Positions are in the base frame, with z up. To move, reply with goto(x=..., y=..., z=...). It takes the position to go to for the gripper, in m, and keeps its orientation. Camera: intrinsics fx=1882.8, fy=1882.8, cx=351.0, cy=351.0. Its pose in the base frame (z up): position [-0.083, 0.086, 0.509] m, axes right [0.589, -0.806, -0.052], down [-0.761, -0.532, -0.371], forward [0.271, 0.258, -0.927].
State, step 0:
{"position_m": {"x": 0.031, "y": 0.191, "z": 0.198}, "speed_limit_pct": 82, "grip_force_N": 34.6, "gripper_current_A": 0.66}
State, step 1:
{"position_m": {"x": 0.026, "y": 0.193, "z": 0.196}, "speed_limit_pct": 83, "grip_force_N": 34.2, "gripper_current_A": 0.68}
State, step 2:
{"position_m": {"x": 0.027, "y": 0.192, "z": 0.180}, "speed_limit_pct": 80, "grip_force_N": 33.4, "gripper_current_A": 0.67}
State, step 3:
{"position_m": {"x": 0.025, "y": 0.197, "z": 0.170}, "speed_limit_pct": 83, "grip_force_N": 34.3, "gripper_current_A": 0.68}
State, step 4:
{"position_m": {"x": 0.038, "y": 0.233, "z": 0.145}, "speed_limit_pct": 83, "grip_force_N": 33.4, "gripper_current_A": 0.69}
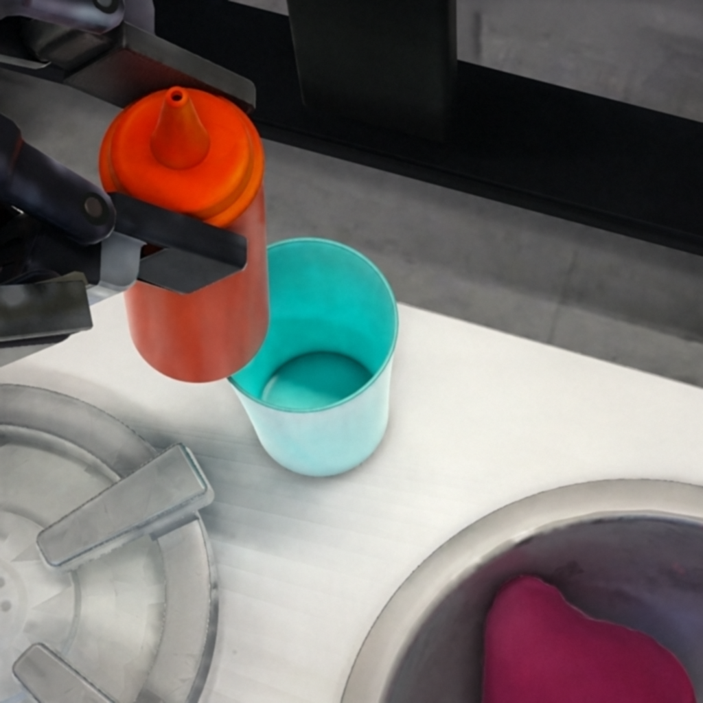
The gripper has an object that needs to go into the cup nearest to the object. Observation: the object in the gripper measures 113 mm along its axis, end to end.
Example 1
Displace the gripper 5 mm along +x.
goto(x=0.043, y=0.233, z=0.145)
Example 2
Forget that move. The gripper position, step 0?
{"x": 0.031, "y": 0.191, "z": 0.198}
